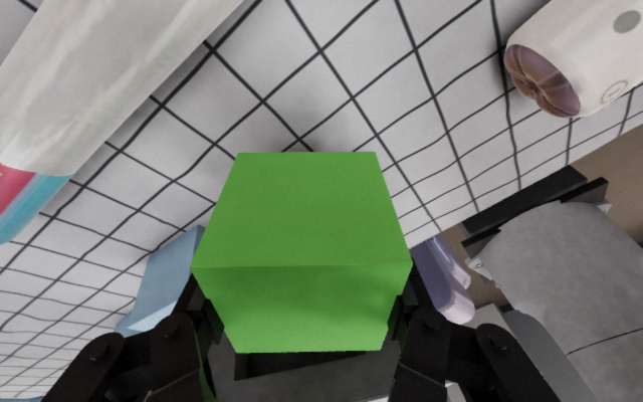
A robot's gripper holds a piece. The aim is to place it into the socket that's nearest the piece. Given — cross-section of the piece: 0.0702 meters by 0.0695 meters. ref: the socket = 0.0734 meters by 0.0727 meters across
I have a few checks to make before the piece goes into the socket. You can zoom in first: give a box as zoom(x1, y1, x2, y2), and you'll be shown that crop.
zoom(210, 112, 500, 402)
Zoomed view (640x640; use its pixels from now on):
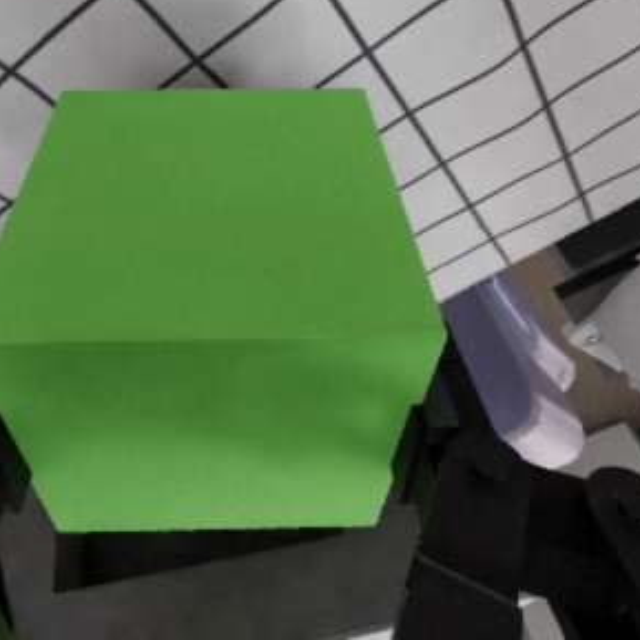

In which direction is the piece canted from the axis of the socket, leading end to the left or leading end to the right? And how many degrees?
2 degrees left

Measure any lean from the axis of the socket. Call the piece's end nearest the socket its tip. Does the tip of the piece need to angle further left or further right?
Further right

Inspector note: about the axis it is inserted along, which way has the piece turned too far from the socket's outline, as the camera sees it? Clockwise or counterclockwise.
clockwise

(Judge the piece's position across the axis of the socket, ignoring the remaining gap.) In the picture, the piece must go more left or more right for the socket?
More left

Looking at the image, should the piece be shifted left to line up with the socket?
Yes

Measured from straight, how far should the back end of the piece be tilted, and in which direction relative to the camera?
6°, toward the camera

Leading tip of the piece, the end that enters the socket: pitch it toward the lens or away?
Away

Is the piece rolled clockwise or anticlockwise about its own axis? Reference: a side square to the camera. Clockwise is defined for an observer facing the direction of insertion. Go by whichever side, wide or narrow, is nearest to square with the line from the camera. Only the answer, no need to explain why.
Clockwise

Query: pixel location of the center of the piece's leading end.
(219, 387)

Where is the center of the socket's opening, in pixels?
(187, 421)

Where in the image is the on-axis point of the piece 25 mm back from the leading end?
(216, 330)

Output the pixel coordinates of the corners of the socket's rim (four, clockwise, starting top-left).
(64, 333), (283, 299), (344, 534), (52, 594)

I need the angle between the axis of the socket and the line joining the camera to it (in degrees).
23

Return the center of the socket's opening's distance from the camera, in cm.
18.3 cm

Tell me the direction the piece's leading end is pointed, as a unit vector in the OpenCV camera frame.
[0.00, 0.76, 0.65]

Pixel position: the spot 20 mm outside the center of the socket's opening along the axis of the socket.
(181, 391)

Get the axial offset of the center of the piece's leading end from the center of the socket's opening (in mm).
21.7

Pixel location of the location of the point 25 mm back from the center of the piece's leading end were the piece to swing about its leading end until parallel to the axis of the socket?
(214, 340)

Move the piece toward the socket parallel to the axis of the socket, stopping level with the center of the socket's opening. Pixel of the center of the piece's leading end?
(223, 421)
